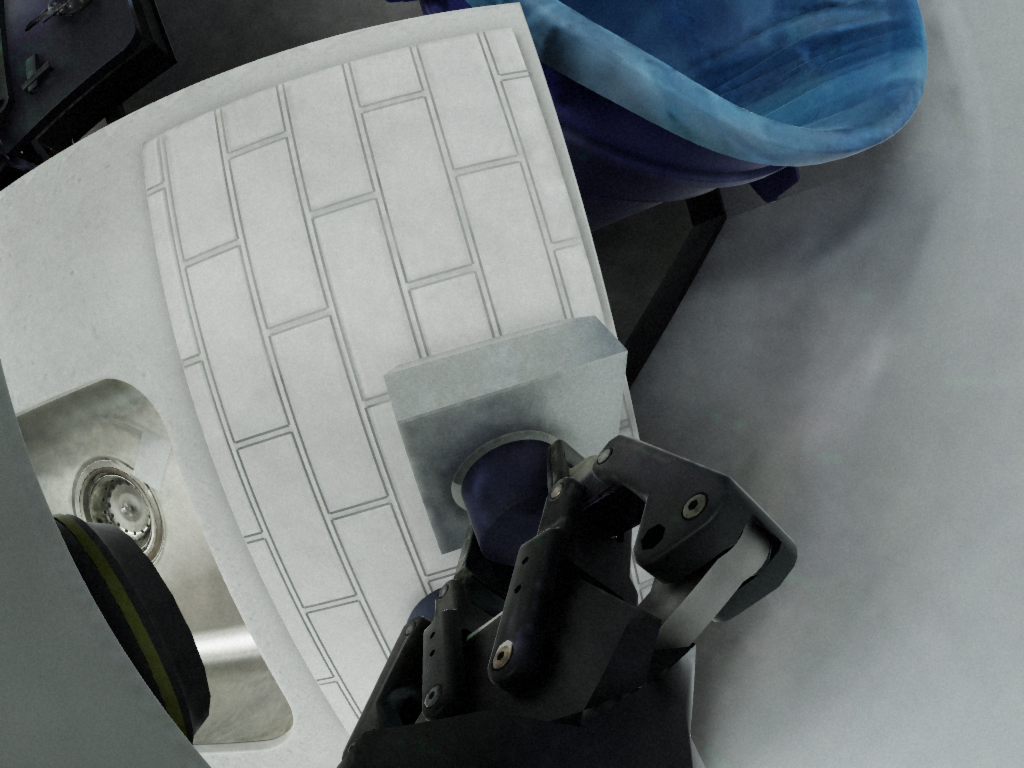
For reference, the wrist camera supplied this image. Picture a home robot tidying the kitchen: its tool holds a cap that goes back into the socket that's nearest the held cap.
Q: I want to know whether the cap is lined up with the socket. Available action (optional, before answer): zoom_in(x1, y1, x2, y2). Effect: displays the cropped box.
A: zoom_in(420, 360, 660, 600)
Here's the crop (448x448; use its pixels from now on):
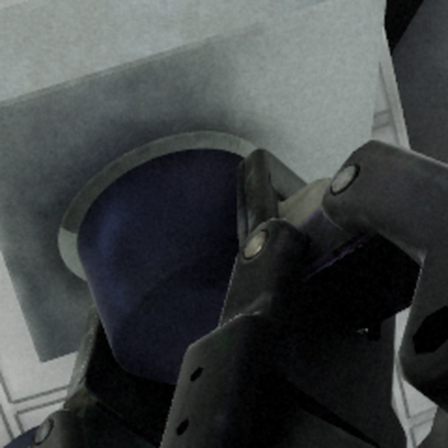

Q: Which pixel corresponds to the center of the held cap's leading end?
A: (173, 221)

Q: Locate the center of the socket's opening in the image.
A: (166, 215)

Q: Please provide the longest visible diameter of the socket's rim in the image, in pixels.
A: 225

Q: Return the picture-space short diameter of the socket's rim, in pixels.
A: 134

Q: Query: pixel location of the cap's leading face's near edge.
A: (142, 159)

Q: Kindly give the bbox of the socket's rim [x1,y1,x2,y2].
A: [58, 131, 269, 287]

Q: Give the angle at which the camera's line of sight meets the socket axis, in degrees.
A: 53

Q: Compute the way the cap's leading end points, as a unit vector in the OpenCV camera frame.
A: [-0.32, -0.58, 0.75]

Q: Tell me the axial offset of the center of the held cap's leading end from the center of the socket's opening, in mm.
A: 1.3

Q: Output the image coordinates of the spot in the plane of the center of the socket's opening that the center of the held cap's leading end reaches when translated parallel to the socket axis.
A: (170, 216)

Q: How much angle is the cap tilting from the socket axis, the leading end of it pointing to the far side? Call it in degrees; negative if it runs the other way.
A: 3

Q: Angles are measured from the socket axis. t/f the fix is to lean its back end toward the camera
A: false
